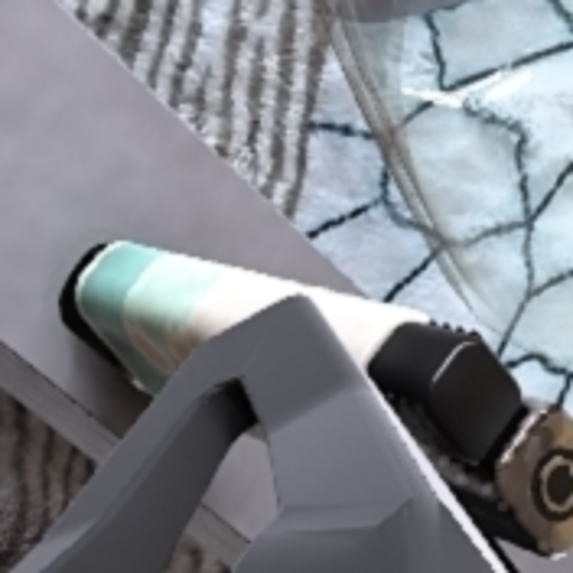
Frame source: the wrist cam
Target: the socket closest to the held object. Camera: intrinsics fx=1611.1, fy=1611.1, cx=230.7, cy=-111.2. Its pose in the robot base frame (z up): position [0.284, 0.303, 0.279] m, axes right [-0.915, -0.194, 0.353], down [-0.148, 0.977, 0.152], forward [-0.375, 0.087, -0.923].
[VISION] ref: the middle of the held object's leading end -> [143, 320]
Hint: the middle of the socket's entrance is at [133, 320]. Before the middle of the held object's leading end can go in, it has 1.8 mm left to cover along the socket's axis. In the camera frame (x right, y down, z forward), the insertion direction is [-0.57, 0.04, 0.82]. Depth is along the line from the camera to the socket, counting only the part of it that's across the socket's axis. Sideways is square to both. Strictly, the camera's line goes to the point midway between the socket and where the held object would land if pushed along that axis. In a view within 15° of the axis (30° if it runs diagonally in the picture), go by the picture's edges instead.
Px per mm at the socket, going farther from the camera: 6.1
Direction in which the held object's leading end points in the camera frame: [-0.49, 0.09, 0.87]
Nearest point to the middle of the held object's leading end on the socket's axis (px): [140, 322]
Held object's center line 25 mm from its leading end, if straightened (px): [249, 356]
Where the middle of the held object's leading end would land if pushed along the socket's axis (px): [136, 318]
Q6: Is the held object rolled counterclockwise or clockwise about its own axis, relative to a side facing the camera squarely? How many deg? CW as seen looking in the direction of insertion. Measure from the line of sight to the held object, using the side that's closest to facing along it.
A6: 27 degrees clockwise
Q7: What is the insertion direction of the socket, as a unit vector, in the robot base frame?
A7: [0.20, 0.22, -0.95]
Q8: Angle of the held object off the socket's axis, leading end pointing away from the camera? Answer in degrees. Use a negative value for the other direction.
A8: 6
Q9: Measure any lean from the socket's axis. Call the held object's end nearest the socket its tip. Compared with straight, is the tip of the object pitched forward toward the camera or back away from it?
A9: The tip is pitched back away from the camera.
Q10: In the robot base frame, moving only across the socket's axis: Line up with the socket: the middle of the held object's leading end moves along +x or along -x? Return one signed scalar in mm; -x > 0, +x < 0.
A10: 0
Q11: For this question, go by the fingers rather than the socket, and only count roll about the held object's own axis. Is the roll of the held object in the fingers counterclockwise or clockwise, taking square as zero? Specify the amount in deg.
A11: 2 degrees counterclockwise
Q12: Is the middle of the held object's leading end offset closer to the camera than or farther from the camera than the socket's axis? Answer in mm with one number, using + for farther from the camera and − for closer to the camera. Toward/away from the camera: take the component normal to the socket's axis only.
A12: 0
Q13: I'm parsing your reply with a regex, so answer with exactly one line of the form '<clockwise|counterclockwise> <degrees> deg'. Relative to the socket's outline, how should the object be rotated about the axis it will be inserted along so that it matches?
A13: counterclockwise 9 deg
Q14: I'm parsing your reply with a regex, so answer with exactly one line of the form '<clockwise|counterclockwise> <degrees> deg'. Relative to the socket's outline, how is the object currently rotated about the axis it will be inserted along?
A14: clockwise 9 deg
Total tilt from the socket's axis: 6 degrees
